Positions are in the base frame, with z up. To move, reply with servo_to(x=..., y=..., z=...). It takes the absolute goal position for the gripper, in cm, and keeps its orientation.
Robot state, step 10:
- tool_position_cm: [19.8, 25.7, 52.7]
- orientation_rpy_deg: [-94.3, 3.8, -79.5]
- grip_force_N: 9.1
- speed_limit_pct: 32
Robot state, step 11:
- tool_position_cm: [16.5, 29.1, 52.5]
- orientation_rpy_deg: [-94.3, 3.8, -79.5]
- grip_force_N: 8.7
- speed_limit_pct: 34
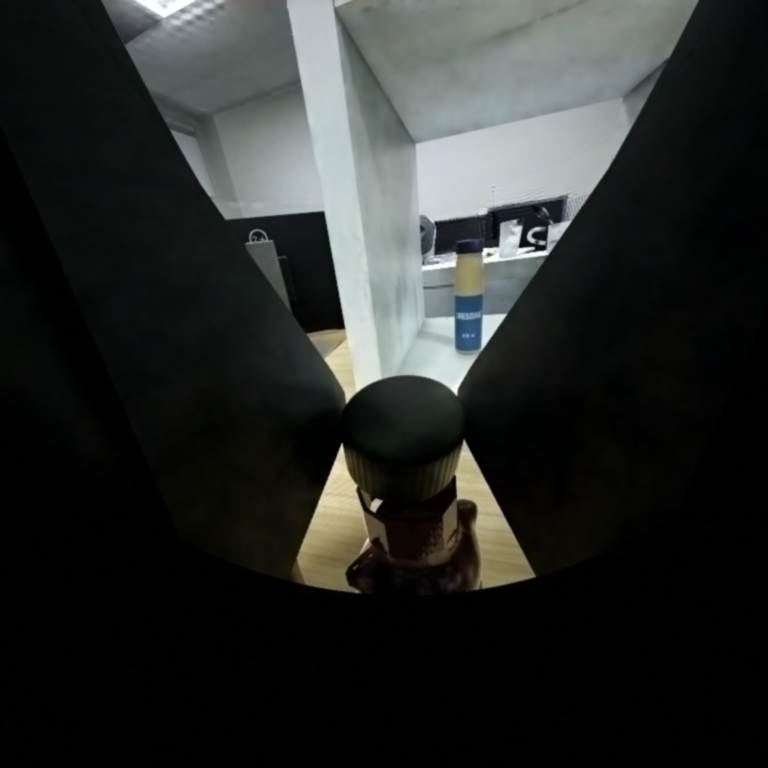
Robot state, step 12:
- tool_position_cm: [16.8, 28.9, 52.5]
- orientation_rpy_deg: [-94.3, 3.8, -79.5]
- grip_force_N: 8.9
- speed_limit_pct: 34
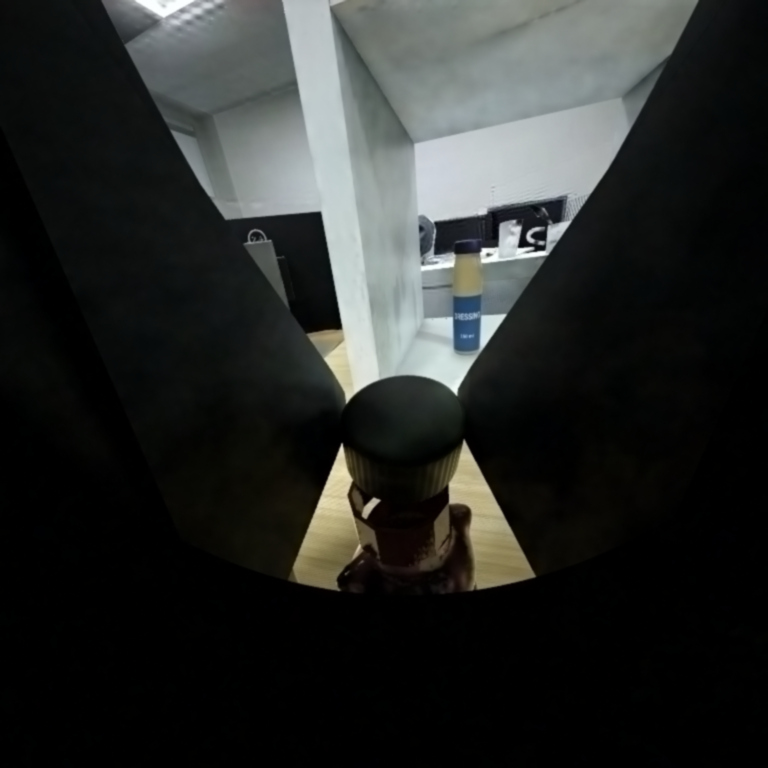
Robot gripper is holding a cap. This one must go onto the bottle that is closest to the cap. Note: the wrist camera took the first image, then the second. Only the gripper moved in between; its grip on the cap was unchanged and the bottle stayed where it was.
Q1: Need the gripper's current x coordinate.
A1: 16.8 cm
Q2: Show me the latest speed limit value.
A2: 34%
